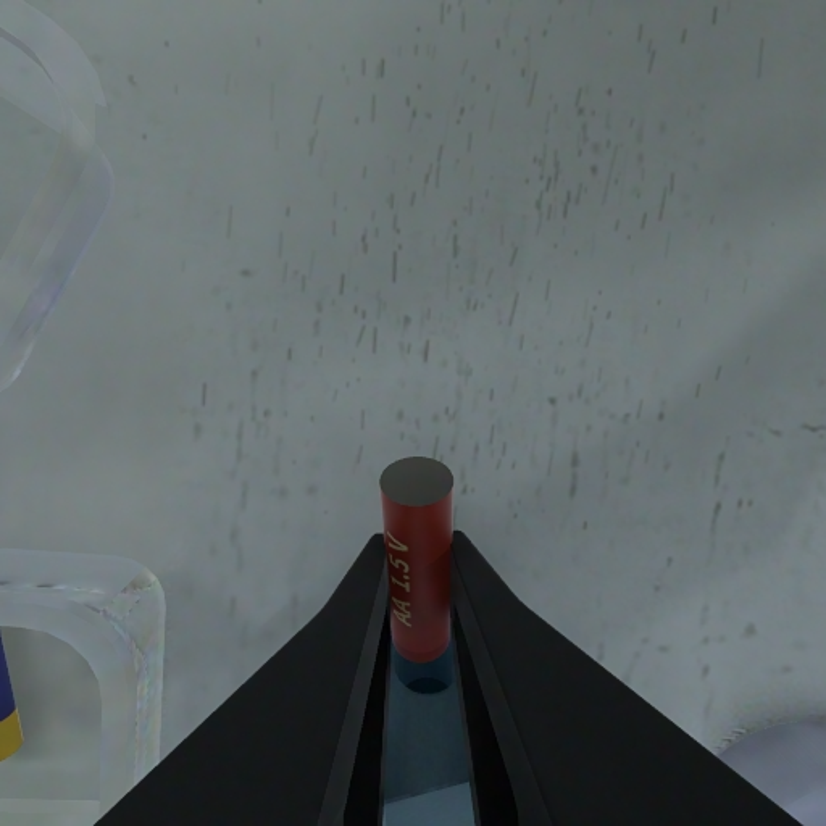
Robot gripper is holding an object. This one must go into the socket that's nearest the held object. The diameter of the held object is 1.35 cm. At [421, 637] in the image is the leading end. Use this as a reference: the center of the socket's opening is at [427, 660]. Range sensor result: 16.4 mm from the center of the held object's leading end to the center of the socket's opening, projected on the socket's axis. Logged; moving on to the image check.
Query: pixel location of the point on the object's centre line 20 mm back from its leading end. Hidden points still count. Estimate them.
[419, 583]

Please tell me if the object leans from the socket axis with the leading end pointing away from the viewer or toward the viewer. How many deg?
0°

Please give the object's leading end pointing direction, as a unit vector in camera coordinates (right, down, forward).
[0.03, 0.83, 0.56]

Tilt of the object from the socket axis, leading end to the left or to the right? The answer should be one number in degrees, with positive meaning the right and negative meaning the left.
1

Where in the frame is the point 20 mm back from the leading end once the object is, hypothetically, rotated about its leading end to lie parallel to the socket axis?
[420, 583]

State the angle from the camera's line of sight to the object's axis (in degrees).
32°

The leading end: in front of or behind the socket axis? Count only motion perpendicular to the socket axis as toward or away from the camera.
in front

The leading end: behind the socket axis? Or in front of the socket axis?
in front

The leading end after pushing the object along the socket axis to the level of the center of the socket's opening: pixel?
[421, 675]

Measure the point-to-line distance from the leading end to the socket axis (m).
0.0043 m
